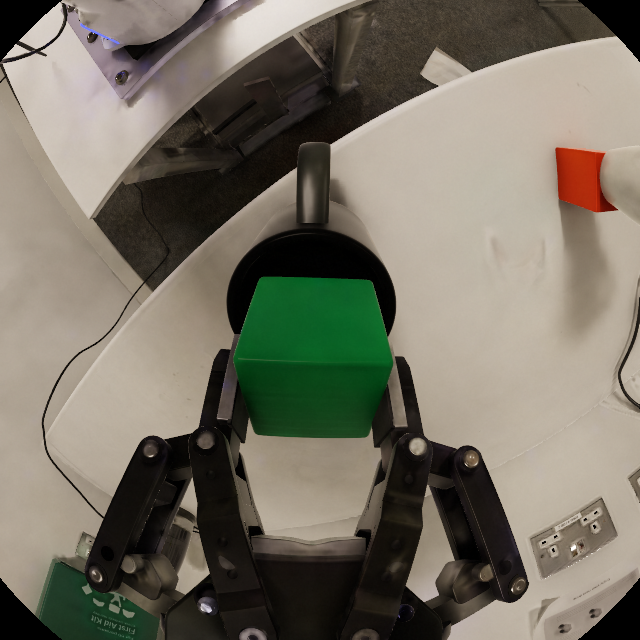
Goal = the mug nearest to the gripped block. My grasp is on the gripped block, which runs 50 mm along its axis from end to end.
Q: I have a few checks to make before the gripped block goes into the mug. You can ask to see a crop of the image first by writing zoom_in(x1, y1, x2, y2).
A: zoom_in(160, 200, 490, 530)
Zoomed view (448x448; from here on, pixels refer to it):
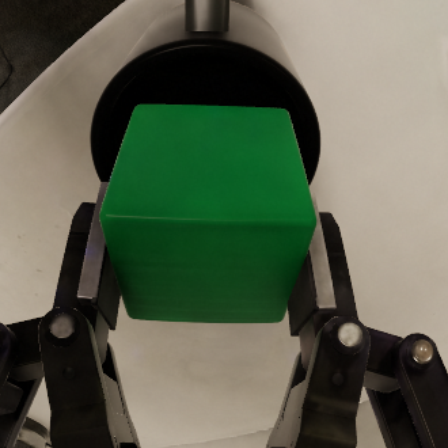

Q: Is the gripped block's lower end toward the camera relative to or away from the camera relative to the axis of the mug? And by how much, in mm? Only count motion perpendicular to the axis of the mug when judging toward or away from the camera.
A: 0 mm

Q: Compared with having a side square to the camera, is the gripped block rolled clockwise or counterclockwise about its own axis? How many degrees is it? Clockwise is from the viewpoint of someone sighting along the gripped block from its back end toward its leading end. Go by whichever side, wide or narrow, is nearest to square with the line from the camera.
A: 0°

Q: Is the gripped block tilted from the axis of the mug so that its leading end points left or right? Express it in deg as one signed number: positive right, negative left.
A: -1

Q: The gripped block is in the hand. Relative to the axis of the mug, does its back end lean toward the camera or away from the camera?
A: Away

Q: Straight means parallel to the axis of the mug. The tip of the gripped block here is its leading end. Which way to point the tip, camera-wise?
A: Away from the camera.
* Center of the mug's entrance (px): (203, 159)
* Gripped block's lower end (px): (210, 163)
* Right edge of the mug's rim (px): (308, 166)
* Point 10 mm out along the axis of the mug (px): (202, 174)
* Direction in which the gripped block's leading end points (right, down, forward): [0.00, -0.63, 0.78]
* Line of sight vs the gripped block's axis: 39°
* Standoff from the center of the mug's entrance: 4 mm
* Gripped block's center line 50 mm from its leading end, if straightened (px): (204, 269)
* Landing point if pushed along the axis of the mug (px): (210, 158)
